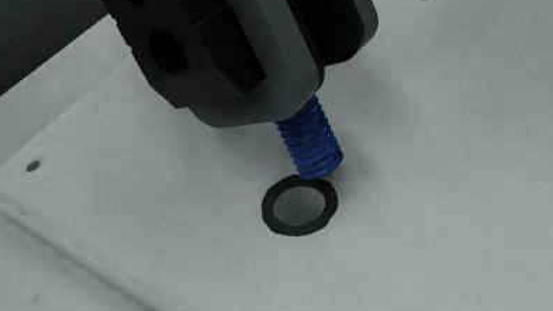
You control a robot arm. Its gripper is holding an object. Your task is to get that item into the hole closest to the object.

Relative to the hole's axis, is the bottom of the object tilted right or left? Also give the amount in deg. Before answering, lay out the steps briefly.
Bottom at (321,166)
10 mm back along its center line: (297,114)
If it were straight, that would be at (311,122)
The difference has a component of 12.0 px left
At about 6.35 px/mm, that's 12.0 / 6.35 = 1.9 mm
Its tail end leans asin(1.9 / 10) = 11° that way, so its bottom points right
So: right, 11°
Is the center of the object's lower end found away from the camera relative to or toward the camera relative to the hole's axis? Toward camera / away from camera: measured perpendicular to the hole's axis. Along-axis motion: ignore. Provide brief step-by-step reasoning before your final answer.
Bottom at (321,166), hole at (298,203)
Gap along the axis ≈ 3.5 mm
Pushed straight in, it lands at (324,180)
Its miss has a component of 17.1 px away from the camera
Scale that way ≈ 4.65 px/mm
Offset = 17.1 / 4.65 = 3.7 mm
So: away
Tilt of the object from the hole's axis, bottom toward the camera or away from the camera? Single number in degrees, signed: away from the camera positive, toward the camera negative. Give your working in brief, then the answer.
If it were straight, the object would be seen about 43° from end-on
It's seen about 64° from end-on
Its tail end leans 64 - 43 = 21° away from the camera, so its bottom points toward the camera
So: -21
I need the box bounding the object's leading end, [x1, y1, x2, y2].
[299, 152, 344, 180]
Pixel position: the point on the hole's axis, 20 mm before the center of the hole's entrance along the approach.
(272,114)
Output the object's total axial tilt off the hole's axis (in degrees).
24°
